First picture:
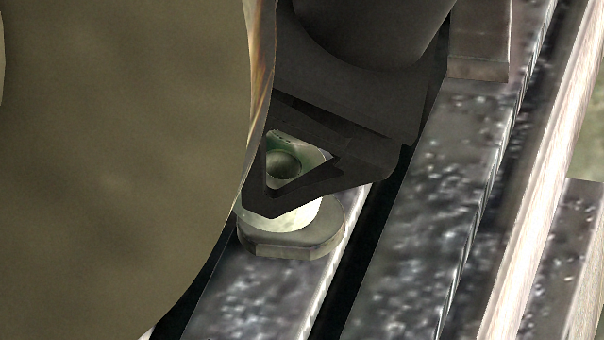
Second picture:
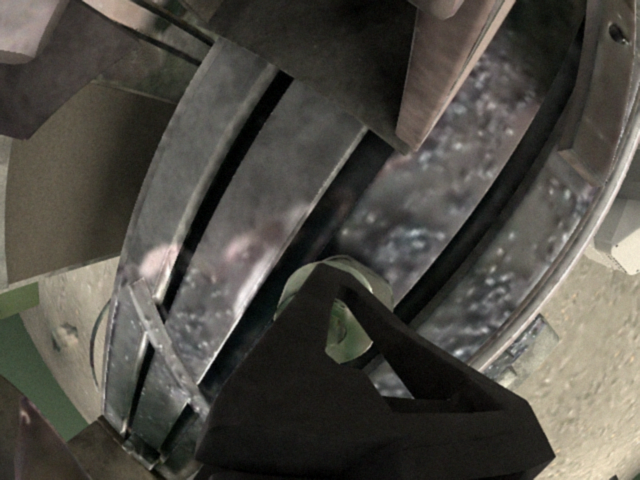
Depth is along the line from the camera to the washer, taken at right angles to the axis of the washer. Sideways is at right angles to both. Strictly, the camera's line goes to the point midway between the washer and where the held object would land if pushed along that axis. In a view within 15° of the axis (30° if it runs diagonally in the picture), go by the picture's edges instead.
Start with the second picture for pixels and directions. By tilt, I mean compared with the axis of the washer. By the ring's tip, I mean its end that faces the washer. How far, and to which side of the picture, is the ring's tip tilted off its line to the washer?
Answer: 14° to the left
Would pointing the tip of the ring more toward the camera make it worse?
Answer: Yes
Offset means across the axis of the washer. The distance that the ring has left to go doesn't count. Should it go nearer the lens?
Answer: No
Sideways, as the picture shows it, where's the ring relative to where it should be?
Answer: Too far left
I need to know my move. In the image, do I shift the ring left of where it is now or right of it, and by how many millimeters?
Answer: Right of it, 7.8 mm
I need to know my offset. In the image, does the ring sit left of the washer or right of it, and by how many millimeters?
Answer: Left of it, 7.8 mm
